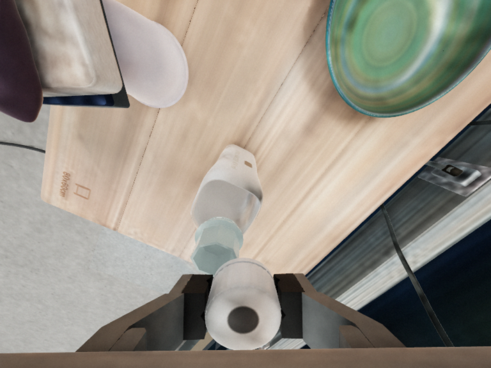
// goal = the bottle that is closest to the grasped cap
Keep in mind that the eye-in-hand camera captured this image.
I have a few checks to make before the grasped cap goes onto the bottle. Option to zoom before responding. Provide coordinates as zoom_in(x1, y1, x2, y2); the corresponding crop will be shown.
zoom_in(160, 190, 320, 350)
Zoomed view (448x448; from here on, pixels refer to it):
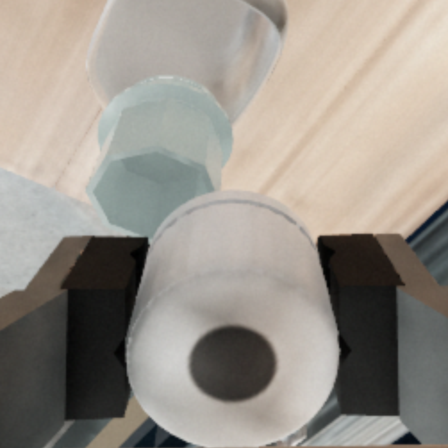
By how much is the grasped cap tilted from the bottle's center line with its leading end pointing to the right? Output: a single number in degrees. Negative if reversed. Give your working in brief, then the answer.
Leading end at [233, 267]
10 mm back along its center line: [232, 317]
If it were straight, that would be at [232, 328]
The difference has a component of 1.2 px to the left
At about 6.18 px/mm, that's 1.2 / 6.18 = 0.2 mm
Its tail end leans asin(0.2 / 10) = 1° that way, so its leading end points to the right
Answer: 1
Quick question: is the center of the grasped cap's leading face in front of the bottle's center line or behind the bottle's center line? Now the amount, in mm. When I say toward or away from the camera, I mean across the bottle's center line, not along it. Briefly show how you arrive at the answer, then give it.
Leading end at [233, 267], bottle at [152, 197]
Gap along the axis ≈ 8.6 mm
Pushed straight on, it lands at [233, 225]
Its miss has a component of 20.2 px away from the viewer
Scale that way ≈ 3.64 px/mm
Offset = 20.2 / 3.64 = 5.5 mm
Answer: Behind, 5.5 mm
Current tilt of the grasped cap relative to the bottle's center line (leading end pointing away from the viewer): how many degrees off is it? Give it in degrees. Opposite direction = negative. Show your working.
Leading end at [233, 267]
10 mm back along its center line: [232, 317]
If it were straight, that would be at [232, 328]
The difference has a component of 9.3 px toward the viewer
At about 3.92 px/mm, that's 9.3 / 3.92 = 2.4 mm
Its tail end leans asin(2.4 / 10) = 14° that way, so its leading end points away from the viewer
Answer: 14
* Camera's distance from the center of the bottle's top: 9.5 cm
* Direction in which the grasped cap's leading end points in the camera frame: [-0.01, -0.15, 0.99]
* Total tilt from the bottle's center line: 14 deg
